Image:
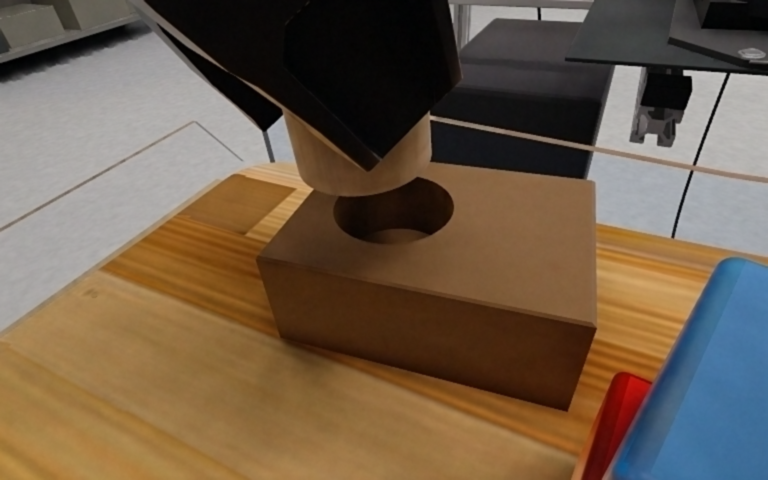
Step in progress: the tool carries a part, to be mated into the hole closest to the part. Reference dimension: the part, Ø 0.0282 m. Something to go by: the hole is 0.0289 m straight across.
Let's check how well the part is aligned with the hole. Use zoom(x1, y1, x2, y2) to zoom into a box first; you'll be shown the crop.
zoom(250, 20, 540, 310)
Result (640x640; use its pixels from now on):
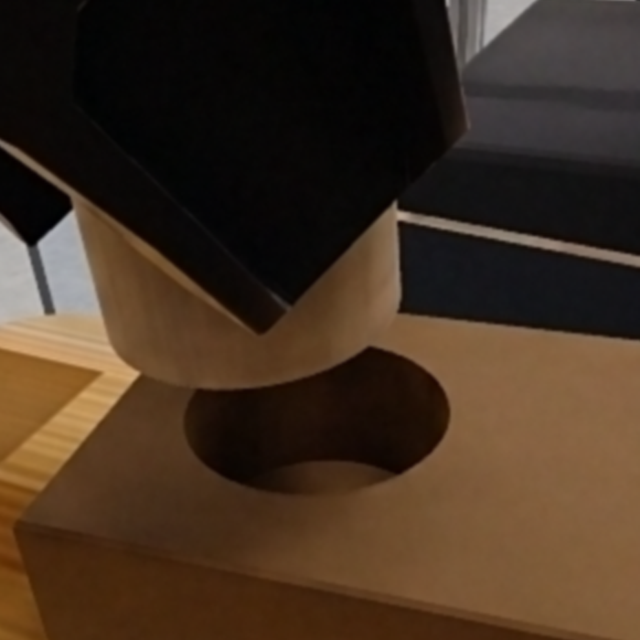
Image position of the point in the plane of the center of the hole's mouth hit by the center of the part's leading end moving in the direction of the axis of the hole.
[266, 436]
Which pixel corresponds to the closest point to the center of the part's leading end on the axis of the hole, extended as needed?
[308, 284]
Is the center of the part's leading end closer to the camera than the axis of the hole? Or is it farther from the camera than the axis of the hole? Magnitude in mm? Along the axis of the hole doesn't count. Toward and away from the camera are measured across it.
closer, 4 mm
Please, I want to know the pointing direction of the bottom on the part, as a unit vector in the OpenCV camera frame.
[0.11, 0.77, 0.63]
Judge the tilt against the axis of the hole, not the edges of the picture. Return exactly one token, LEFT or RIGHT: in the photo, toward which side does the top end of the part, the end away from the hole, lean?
LEFT
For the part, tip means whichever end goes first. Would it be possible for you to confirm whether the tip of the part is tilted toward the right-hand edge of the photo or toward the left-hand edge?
It is tilted toward the right-hand edge.
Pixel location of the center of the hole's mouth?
[315, 410]
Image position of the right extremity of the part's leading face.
[399, 290]
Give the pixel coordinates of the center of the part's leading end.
[253, 308]
